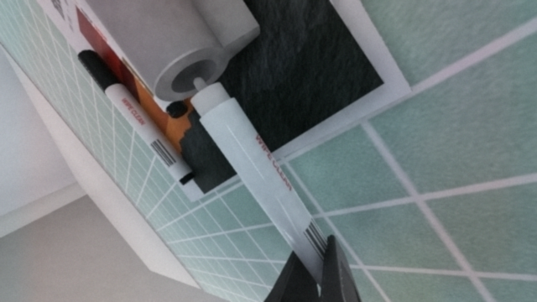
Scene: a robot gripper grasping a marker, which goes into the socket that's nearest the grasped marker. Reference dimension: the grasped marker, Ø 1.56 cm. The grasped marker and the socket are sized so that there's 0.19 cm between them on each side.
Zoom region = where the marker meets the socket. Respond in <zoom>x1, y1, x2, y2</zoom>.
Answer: <zoom>100, 20, 290, 210</zoom>
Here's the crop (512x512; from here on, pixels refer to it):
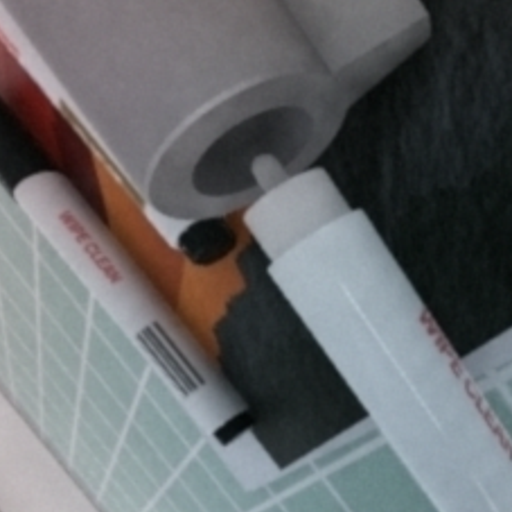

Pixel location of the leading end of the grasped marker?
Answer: (258, 156)

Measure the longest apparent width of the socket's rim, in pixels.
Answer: 138 px

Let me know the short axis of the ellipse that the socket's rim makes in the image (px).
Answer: 63 px

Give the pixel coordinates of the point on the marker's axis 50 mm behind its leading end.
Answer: (455, 445)

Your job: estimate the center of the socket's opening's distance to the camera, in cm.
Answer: 8.2 cm

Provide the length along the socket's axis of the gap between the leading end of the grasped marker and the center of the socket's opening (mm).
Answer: 1.9 mm

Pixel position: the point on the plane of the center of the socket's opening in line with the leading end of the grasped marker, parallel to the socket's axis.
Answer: (249, 144)

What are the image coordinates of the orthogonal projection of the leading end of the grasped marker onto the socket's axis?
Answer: (264, 165)

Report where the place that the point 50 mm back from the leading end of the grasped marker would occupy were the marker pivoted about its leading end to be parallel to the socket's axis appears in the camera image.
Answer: (466, 452)

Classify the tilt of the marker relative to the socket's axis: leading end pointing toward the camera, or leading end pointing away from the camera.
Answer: toward

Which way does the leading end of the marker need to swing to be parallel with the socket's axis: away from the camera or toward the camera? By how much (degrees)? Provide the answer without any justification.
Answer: away, 6.8°

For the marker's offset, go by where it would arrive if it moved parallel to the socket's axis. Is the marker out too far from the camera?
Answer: No

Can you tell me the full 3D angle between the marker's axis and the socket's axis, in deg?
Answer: 6.9°
